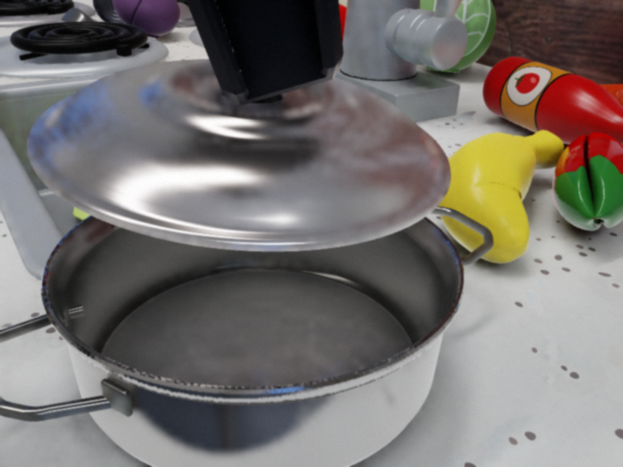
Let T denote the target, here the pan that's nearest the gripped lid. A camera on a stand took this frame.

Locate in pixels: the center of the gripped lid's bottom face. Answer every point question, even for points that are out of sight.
(248, 142)
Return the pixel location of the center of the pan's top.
(258, 249)
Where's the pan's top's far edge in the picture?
(256, 172)
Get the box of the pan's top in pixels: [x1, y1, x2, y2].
[43, 172, 465, 391]
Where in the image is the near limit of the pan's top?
(263, 391)
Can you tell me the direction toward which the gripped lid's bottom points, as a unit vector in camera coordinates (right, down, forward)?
[-0.12, 0.85, 0.51]
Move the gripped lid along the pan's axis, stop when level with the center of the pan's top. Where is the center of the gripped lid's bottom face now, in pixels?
(250, 226)
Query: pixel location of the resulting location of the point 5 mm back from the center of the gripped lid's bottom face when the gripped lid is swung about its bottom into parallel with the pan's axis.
(248, 122)
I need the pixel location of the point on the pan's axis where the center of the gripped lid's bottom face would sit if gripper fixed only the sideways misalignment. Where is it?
(257, 161)
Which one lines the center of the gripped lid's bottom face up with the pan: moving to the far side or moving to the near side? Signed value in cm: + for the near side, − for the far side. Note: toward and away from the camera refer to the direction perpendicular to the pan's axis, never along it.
1.2
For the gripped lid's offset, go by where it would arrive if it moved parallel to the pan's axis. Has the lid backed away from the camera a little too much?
Yes
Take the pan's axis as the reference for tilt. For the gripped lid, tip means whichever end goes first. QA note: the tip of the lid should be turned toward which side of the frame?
Right
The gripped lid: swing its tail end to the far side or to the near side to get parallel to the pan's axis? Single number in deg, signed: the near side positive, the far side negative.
-3
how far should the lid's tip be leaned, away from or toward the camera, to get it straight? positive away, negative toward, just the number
-3°
